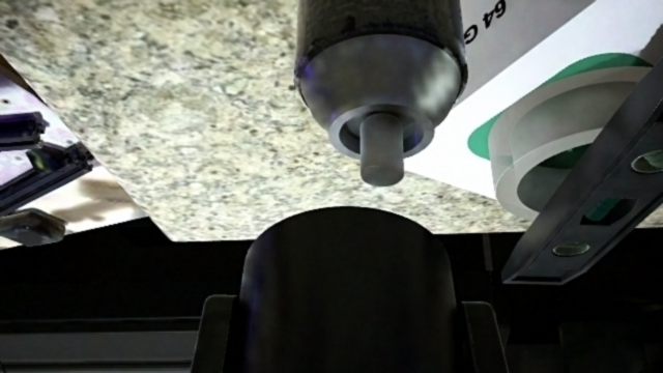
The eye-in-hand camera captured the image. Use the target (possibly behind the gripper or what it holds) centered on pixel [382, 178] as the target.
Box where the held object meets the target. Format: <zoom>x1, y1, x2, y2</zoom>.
<zoom>150, 33, 490, 373</zoom>
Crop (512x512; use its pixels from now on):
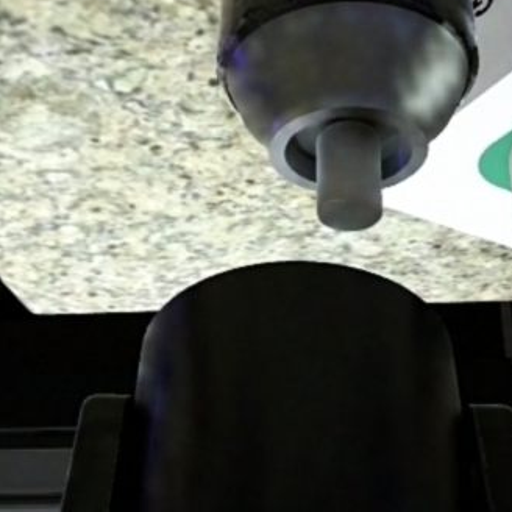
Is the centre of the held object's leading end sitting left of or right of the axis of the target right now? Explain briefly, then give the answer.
Leading end at (296,363), target at (349,219)
Gap along the axis ≈ 27.5 mm
Pushed straight on, it lands at (297,218)
Its miss has a component of 52.6 px left
Scale that way ≈ 5.54 px/mm
Offset = 52.6 / 5.54 = 9.5 mm
Answer: Left
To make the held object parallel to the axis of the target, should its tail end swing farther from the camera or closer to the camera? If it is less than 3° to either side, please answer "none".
Farther
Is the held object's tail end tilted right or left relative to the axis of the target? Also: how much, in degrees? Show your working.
Leading end at (296,363)
20 mm back along its center line: (296,471)
If it were straight, that would be at (295,485)
The difference has a component of 1.8 px right
At about 6.5 px/mm, that's 1.8 / 6.5 = 0.3 mm
Its tail end leans asin(0.3 / 20) = 1° that way, so its leading end points left
Answer: Right, 1°
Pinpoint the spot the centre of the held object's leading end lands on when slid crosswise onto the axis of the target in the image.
(353,363)
